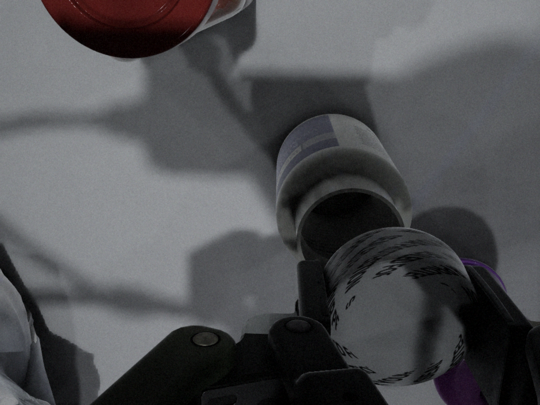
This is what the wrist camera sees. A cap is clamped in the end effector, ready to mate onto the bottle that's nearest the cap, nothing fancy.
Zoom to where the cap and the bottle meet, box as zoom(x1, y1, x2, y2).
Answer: zoom(210, 125, 490, 405)
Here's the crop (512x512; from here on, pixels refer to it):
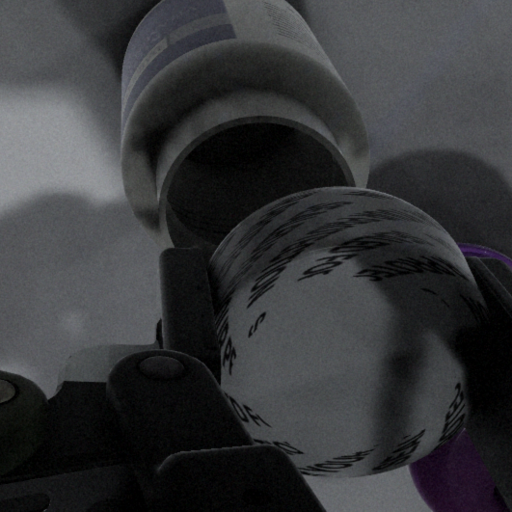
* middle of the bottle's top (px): (257, 209)
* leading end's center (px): (330, 299)
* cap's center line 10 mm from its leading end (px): (341, 340)
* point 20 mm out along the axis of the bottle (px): (272, 261)
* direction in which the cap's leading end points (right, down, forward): [0.03, -0.44, 0.90]
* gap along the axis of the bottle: 26.3 mm
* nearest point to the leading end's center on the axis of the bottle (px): (277, 280)
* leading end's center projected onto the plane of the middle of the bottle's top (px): (303, 226)
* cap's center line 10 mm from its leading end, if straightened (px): (342, 333)
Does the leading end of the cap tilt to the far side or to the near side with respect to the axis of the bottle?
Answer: near side
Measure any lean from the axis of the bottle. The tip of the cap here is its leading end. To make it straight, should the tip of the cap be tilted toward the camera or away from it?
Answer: The tip should be tilted 5.8° away from the camera.
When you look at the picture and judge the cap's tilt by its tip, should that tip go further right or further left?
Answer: The tip should go further left.
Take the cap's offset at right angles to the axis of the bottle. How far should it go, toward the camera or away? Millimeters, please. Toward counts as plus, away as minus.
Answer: +5.5 mm
